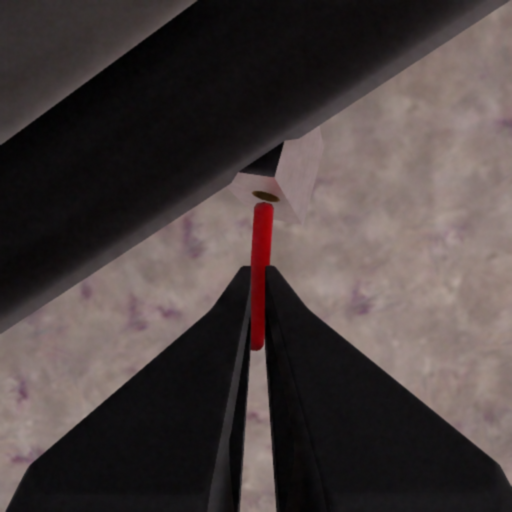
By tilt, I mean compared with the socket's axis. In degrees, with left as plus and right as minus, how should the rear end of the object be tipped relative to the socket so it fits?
+12°
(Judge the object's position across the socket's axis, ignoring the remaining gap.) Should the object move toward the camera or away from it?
away
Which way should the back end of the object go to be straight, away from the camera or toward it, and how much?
Toward the camera, 15 degrees.
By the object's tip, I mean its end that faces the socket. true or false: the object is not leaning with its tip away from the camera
true
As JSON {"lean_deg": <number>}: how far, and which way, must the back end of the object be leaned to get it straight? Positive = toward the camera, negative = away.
{"lean_deg": 15}
